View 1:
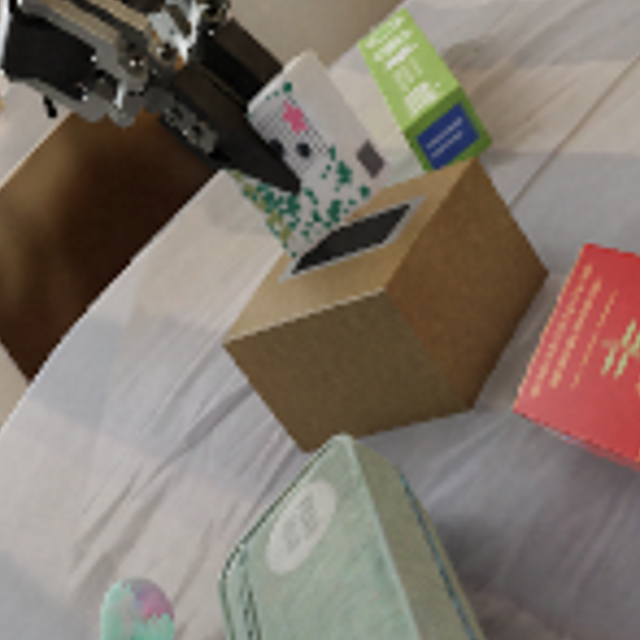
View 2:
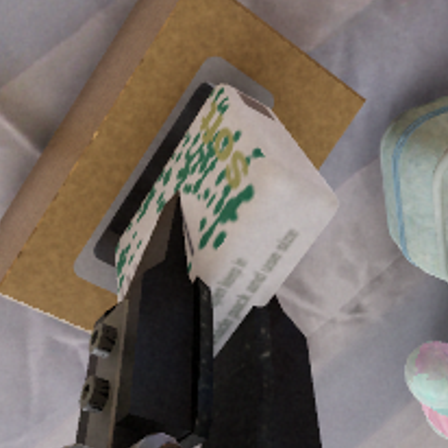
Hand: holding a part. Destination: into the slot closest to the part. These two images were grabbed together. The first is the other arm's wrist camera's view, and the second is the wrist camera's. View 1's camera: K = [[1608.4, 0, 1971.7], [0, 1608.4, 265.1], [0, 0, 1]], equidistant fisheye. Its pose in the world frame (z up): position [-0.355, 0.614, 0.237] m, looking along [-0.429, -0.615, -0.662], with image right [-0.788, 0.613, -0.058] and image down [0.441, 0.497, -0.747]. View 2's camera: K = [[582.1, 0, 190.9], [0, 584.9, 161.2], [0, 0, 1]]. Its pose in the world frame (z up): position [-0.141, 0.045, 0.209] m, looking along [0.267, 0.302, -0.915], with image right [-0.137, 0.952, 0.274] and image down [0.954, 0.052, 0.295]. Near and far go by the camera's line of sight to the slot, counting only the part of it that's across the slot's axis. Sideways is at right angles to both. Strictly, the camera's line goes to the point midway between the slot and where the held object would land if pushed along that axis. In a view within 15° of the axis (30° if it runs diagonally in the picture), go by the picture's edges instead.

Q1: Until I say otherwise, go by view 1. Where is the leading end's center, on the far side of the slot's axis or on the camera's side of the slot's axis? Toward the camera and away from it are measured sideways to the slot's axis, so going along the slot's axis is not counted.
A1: Camera's side
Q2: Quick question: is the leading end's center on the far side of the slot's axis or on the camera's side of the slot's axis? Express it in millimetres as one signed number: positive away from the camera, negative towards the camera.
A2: -3.3
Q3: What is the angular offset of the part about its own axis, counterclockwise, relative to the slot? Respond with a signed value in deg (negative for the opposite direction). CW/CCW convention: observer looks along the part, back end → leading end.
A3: 5
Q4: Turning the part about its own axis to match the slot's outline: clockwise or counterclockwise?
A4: Clockwise
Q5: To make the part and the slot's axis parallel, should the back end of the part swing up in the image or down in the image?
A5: Up
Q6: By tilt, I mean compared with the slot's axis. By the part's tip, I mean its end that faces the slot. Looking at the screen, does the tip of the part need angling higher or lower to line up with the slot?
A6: Lower
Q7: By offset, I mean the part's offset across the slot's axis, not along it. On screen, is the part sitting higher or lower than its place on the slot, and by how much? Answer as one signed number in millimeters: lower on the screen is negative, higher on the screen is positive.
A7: +2.9 mm
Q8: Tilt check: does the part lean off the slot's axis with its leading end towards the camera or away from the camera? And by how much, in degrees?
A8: Towards, 9°
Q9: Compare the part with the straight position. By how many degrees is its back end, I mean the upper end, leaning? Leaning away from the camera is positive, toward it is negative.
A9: +9°
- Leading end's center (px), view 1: x=344, y=216
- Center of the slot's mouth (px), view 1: x=349, y=239
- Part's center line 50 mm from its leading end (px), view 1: x=256, y=99
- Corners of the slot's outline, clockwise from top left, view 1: x=316, y=235, x=413, y=201, x=384, y=242, x=289, y=275
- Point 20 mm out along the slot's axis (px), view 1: x=318, y=191
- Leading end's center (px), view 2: x=189, y=180
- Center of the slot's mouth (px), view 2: x=174, y=184
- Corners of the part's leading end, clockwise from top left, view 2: x=218, y=79, x=271, y=108, x=165, y=268, x=113, y=247
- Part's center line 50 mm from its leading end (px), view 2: x=227, y=300
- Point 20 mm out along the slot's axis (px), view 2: x=193, y=211
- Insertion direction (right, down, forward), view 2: [-0.27, -0.30, 0.92]
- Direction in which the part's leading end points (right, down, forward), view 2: [-0.15, -0.44, 0.89]
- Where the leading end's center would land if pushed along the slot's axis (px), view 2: x=182, y=171
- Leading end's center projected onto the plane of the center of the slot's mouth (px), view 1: x=356, y=235
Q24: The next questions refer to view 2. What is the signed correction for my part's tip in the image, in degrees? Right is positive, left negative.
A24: -7°
